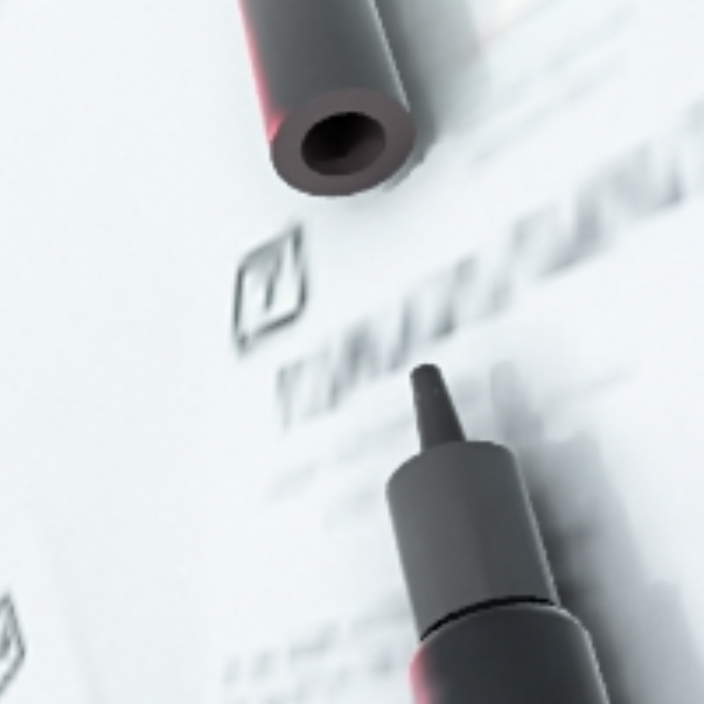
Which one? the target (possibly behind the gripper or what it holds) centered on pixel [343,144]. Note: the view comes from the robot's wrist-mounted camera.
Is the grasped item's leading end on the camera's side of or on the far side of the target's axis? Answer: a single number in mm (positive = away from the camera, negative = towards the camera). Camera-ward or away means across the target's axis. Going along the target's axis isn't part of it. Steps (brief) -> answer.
Leading end at (424, 371), target at (343, 144)
Gap along the axis ≈ 28.8 mm
Pushed straight in, it lands at (362, 153)
Its miss has a component of 13.6 px away from the camera
Scale that way ≈ 6.82 px/mm
Offset = 13.6 / 6.82 = 2.0 mm
Answer: 2.0

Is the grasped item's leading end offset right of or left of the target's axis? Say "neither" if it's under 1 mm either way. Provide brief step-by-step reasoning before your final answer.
Leading end at (424, 371), target at (343, 144)
Gap along the axis ≈ 28.8 mm
Pushed straight in, it lands at (362, 153)
Its miss has a component of 16.0 px right
Scale that way ≈ 9.64 px/mm
Offset = 16.0 / 9.64 = 1.7 mm
Answer: right

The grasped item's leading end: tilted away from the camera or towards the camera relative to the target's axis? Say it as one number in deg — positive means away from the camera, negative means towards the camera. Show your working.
If it were straight, the grasped item would be seen about 55° from end-on
It's seen about 52° from end-on
Its tail end leans 55 - 52 = 3° towards the camera, so its leading end points away from the camera
Answer: 3

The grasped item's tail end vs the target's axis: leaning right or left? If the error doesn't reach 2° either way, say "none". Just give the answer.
none
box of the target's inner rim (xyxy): [300, 112, 386, 176]
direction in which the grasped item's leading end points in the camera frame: [-0.17, -0.67, 0.72]
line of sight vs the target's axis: 45°
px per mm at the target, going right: 9.7
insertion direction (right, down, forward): [-0.20, -0.70, 0.69]
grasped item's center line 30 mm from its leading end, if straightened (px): (509, 667)
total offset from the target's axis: 2.6 mm
